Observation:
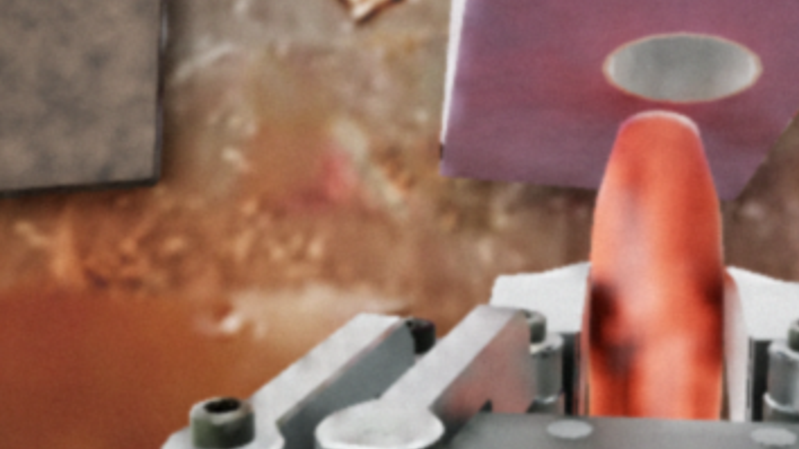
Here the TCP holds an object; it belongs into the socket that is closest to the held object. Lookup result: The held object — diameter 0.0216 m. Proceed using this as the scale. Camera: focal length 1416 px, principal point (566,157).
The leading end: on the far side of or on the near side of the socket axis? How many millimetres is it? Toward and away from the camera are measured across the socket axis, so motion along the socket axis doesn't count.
12.7 mm to the far side
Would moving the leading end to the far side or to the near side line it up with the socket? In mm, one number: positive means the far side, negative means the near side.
-12.7
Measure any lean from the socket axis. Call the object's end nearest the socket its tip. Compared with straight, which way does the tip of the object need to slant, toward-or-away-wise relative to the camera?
Toward the camera
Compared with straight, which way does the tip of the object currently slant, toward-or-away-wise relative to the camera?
Away from the camera
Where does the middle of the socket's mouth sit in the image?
(681,69)
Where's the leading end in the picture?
(658,133)
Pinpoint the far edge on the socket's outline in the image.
(681,101)
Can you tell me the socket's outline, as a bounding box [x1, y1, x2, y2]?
[607, 35, 756, 101]
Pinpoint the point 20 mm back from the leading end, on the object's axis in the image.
(657,235)
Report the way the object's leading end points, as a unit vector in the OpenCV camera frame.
[0.05, -0.85, 0.52]
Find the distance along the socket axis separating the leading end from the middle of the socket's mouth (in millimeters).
6.0
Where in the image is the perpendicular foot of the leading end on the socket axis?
(681,102)
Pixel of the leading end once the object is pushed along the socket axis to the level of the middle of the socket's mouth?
(658,101)
